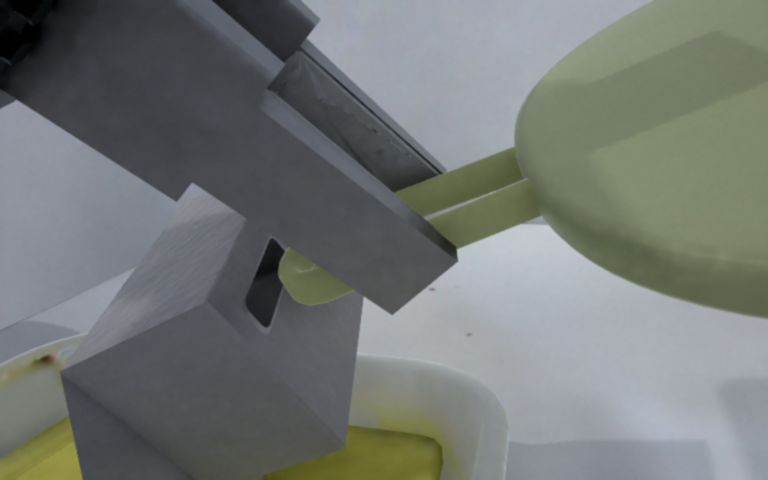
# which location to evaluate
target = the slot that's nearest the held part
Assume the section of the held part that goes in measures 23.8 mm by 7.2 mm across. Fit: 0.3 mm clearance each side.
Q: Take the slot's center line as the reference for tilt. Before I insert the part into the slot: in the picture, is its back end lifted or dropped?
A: Dropped
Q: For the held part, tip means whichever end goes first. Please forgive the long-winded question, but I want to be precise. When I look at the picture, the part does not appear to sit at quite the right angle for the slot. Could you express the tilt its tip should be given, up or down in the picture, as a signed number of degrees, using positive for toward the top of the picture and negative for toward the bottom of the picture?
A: -3.3°
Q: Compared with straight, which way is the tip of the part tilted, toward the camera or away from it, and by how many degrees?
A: Toward the camera, 2.4°
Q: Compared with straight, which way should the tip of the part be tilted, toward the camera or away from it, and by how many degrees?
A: Away from the camera, 2.4°
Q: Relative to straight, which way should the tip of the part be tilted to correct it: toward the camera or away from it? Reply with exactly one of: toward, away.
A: away
